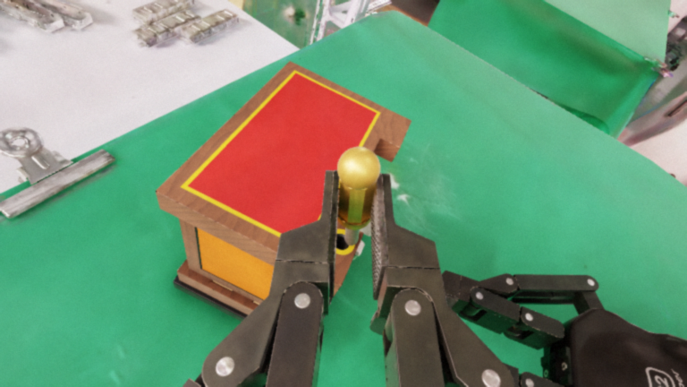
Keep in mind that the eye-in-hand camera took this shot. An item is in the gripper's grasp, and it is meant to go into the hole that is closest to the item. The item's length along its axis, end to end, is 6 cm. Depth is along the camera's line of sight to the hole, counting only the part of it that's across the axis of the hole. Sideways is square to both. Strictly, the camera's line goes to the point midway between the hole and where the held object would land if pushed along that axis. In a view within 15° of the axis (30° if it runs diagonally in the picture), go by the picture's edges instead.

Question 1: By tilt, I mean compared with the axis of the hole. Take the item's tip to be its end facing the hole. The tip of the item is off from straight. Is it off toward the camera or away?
away
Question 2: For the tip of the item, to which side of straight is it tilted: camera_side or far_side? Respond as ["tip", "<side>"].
["tip", "far_side"]
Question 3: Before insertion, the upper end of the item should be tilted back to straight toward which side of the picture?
Right
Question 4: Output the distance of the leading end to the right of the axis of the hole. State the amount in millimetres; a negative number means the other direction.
3.9
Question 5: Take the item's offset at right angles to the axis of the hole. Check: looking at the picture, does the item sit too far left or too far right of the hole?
Too far right
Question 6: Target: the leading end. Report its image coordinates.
(351, 241)
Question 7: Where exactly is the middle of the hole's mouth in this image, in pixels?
(341, 241)
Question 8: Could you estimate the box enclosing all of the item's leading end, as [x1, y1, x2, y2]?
[345, 236, 356, 246]
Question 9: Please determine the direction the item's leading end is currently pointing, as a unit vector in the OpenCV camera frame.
[-0.03, 0.56, 0.83]
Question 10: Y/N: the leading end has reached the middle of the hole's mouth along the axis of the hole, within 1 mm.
Yes
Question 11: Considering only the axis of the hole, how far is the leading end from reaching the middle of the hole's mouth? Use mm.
1.0 mm
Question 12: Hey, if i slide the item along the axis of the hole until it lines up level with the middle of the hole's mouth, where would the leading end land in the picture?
(350, 242)
